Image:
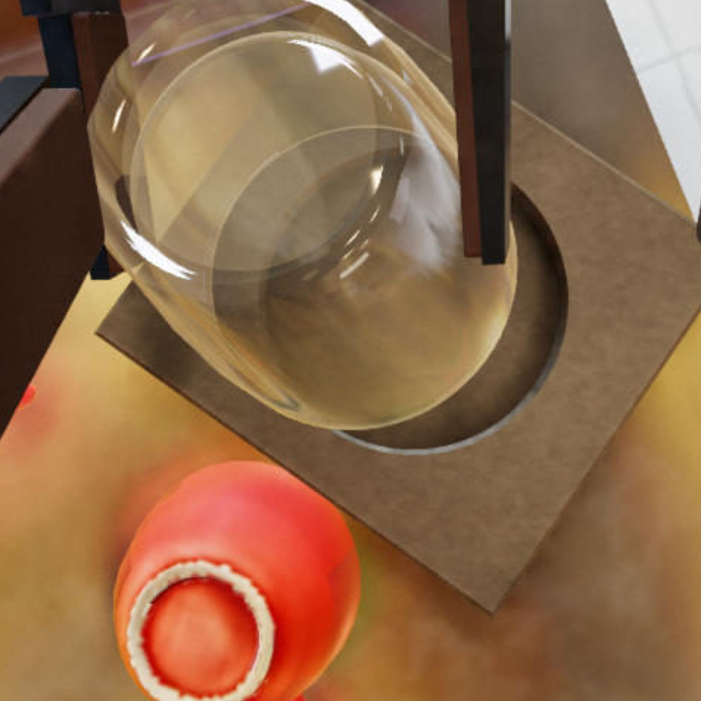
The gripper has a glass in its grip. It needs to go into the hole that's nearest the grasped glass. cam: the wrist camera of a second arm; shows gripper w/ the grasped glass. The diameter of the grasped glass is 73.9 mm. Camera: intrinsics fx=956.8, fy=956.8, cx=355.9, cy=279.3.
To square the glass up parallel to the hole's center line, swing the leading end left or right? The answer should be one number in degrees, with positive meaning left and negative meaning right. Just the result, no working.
11
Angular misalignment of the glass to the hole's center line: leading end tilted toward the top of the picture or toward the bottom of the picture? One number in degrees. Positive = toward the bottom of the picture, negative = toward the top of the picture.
10
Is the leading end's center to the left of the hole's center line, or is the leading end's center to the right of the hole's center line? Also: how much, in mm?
13.4 mm left
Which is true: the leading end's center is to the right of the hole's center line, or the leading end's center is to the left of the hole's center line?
Left
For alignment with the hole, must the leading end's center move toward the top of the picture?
No
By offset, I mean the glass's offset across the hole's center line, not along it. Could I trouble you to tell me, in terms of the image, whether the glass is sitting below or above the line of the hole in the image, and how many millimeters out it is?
Above, 6.0 mm
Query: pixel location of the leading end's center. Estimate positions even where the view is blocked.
[355, 269]
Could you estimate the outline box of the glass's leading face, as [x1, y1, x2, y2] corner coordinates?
[205, 122, 517, 430]
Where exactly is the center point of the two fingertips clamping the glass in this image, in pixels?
[299, 257]
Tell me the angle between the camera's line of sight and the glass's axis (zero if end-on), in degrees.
20
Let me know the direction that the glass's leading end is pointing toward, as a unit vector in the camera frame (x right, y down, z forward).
[0.22, 0.25, 0.94]
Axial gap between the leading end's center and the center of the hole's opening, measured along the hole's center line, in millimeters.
Unclear from nearly end-on: probably 0 to 16 mm. A side view would settle it.
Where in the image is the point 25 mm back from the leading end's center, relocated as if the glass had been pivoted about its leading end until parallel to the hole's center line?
[351, 258]
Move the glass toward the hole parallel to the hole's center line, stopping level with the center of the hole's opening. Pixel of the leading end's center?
[357, 274]
